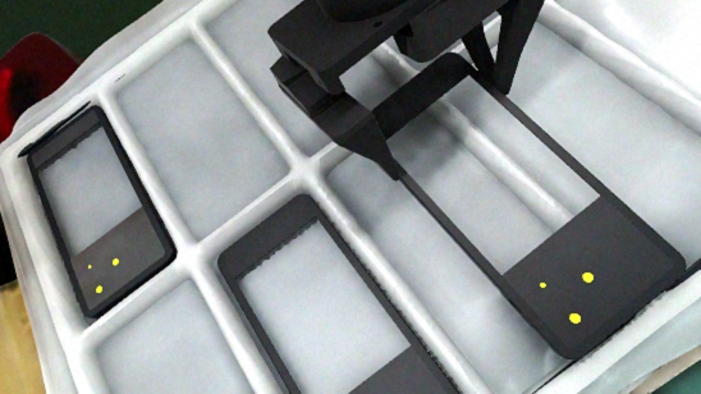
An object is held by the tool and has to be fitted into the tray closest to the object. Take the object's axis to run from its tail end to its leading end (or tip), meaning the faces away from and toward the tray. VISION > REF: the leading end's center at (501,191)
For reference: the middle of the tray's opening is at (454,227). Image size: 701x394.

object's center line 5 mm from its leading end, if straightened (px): (502,187)
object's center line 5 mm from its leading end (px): (503,188)
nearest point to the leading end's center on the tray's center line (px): (454,220)
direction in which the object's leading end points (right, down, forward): [0.22, 0.31, 0.92]
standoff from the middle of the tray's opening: 12 mm
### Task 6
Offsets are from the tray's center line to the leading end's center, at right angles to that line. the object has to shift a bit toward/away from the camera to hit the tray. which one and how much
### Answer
toward, 19 mm
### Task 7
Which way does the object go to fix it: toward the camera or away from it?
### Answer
Toward the camera, 19 mm.
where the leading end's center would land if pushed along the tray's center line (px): (500,199)
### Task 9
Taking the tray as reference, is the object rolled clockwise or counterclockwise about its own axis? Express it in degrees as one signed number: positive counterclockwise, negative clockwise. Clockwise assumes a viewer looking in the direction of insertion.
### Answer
1.0
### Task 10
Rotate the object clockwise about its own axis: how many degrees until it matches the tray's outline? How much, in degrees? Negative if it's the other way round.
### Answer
1.0
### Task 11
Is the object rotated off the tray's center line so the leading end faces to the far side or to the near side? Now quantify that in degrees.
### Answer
far side, 5.0 degrees
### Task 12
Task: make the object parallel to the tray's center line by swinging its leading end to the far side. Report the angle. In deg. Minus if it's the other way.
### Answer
-5.0
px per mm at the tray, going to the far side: 1.7
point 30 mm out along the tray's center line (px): (453,210)
